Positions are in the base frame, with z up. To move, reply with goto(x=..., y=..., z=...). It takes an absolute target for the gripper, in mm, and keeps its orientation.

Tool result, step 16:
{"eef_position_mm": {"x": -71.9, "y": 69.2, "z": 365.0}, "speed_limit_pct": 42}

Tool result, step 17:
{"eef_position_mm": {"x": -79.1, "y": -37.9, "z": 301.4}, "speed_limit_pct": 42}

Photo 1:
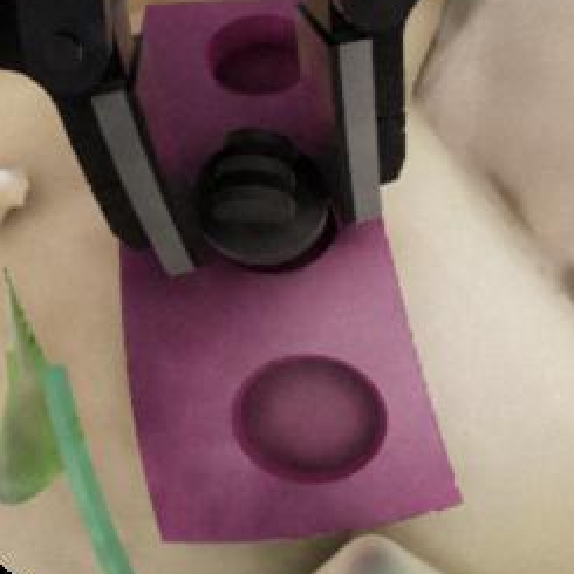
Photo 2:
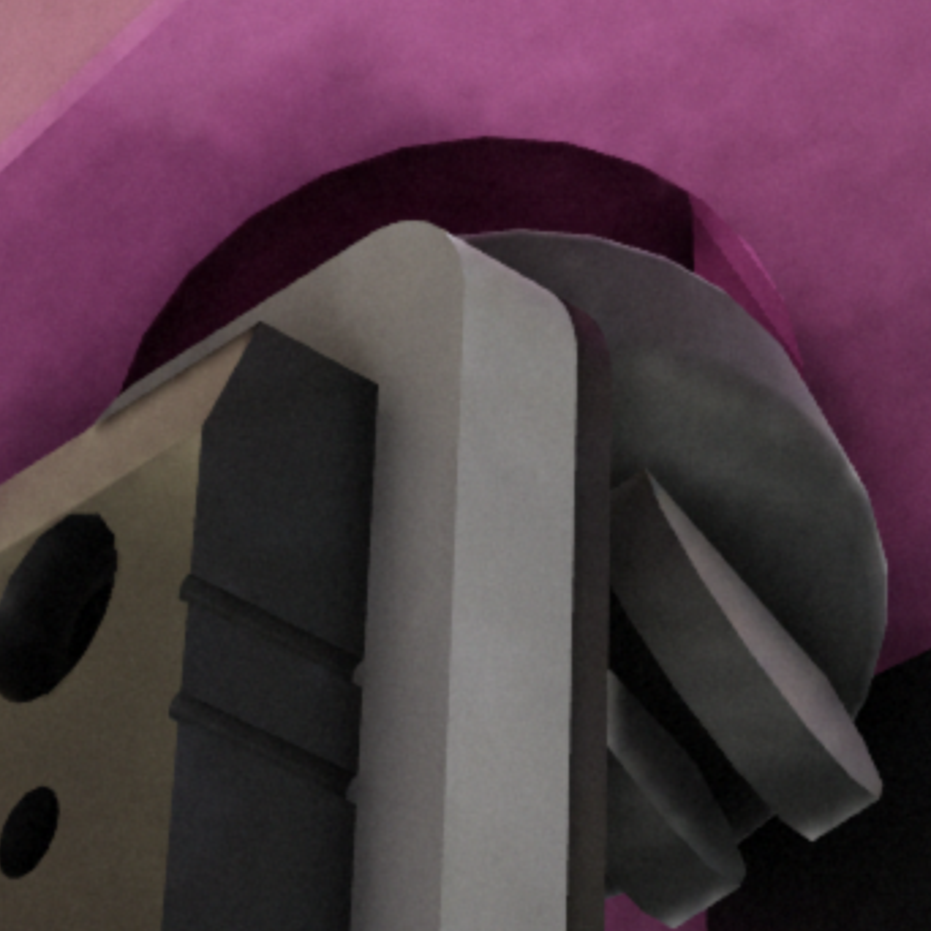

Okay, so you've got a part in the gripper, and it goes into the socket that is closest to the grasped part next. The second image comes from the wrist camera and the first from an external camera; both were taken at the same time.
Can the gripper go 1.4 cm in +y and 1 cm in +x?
goto(x=-69.1, y=-23.9, z=301.4)
